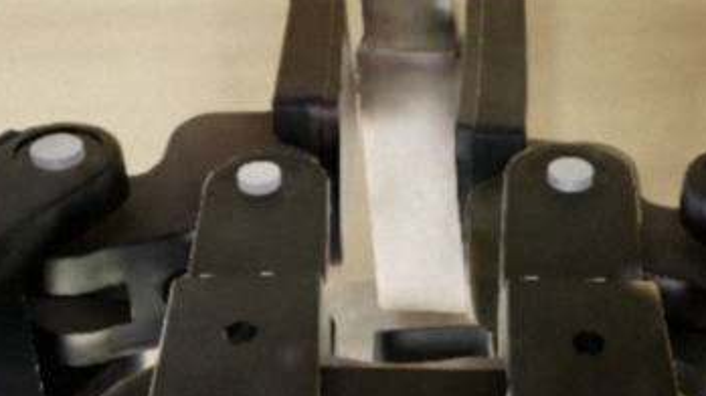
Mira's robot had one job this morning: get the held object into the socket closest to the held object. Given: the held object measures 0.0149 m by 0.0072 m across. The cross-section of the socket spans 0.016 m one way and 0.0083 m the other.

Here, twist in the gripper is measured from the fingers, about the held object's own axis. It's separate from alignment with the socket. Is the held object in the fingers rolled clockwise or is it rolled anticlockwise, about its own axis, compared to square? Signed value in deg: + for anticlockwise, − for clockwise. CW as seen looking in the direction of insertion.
-8
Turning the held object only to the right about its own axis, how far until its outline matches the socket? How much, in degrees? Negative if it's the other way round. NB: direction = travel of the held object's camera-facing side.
8
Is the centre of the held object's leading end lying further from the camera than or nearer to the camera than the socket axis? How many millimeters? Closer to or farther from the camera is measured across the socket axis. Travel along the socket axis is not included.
Further, 6.2 mm
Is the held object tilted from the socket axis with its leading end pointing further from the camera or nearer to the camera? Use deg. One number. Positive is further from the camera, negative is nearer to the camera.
-2
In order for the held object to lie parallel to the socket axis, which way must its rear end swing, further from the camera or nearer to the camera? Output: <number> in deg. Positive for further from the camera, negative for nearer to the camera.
-2
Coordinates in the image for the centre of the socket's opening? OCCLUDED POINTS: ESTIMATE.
(436, 348)
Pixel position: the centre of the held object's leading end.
(432, 302)
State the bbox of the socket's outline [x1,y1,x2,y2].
[379, 326, 493, 367]
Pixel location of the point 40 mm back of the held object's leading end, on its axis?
(414, 56)
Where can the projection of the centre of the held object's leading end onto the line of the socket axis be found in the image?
(434, 330)
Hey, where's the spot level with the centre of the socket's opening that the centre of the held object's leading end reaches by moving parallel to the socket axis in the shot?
(433, 320)
